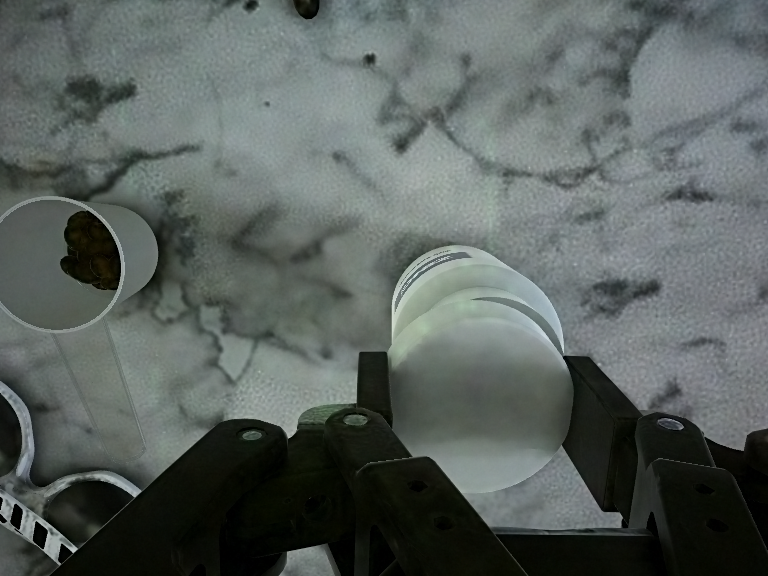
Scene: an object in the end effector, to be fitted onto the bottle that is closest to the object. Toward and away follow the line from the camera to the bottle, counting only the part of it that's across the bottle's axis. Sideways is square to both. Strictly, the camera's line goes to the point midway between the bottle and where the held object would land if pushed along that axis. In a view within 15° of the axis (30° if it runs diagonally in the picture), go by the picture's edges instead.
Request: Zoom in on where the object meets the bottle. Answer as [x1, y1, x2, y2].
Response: [300, 170, 670, 540]
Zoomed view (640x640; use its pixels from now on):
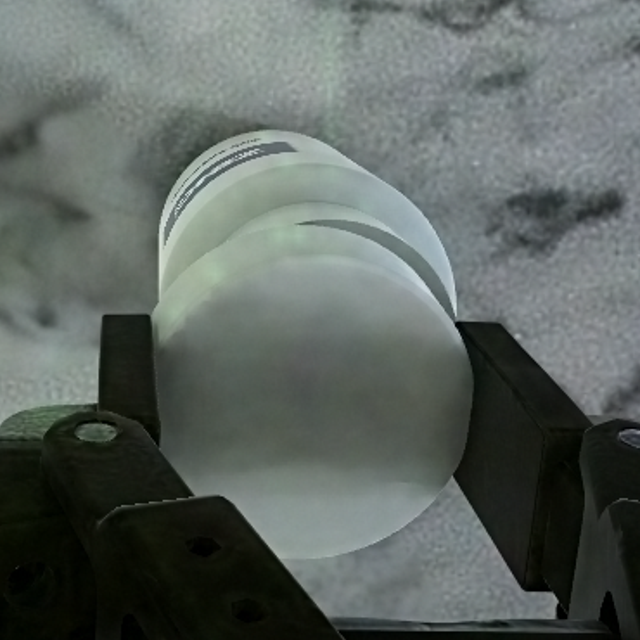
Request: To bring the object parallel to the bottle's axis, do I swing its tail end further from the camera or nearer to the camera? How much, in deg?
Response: Nearer, 8 deg
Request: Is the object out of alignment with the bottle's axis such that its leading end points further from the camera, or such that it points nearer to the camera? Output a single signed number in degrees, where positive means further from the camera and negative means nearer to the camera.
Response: -8
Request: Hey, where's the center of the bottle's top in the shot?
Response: (327, 348)
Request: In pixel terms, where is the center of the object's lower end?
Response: (293, 374)
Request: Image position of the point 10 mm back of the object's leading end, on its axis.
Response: (304, 404)
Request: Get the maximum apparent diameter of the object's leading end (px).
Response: 316 px
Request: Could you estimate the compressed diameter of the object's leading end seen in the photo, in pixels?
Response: 285 px
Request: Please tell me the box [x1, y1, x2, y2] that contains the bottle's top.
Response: [197, 219, 458, 470]
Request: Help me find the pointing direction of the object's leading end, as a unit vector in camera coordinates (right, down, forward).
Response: [-0.04, -0.28, 0.96]
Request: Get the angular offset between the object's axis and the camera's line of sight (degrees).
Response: 26 deg
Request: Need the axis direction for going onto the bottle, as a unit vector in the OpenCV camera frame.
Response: [0.01, -0.15, 0.99]
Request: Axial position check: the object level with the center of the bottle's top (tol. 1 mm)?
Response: No
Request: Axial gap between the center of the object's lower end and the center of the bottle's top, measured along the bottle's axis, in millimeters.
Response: 8.1 mm
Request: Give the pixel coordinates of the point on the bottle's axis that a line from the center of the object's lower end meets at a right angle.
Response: (335, 363)
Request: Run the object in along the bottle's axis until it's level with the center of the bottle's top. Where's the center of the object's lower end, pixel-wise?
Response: (287, 358)
